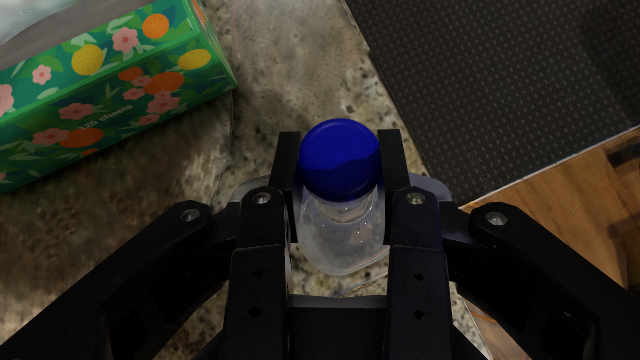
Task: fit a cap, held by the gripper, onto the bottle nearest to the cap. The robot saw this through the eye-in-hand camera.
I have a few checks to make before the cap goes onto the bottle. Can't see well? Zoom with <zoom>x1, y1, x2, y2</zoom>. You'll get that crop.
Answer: <zoom>240, 90, 410, 260</zoom>
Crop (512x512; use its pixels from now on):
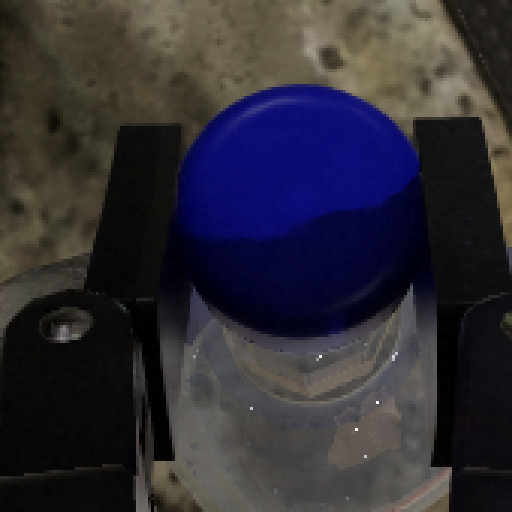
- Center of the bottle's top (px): [307, 294]
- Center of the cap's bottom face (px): [302, 240]
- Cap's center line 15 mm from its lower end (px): [300, 213]
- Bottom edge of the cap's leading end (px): [303, 356]
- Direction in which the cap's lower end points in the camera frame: [0.06, 0.18, 0.98]
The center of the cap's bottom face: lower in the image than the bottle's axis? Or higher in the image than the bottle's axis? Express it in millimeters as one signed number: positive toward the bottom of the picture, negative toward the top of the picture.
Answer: -5.7
